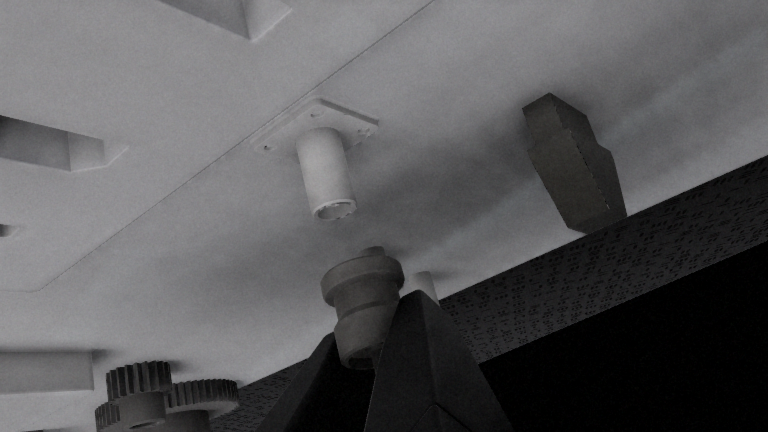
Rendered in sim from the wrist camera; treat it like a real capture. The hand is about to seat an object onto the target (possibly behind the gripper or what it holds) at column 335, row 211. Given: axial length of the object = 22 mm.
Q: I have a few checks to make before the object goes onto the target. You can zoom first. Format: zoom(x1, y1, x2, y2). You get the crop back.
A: zoom(210, 140, 480, 410)
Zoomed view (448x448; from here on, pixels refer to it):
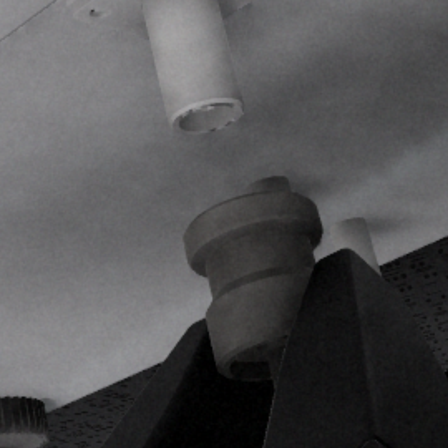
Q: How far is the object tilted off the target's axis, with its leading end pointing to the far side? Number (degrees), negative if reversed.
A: +8
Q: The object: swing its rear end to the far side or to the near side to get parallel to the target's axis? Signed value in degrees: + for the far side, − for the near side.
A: +8
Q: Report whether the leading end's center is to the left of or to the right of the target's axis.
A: Right
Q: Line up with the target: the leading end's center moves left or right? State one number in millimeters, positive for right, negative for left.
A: -1.7
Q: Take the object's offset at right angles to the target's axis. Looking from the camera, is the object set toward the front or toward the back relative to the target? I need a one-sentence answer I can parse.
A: It is set toward the back.
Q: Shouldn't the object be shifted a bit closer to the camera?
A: Yes
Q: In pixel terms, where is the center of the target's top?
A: (207, 118)
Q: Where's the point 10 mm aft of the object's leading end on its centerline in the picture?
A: (271, 309)
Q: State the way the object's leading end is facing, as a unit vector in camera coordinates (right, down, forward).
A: [-0.24, -0.84, 0.48]
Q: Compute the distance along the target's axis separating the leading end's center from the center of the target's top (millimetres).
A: 11.4 mm
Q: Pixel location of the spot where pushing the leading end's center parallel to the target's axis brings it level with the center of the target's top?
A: (225, 124)
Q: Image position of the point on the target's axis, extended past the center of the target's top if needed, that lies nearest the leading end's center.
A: (231, 218)
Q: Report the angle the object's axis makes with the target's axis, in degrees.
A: 8°
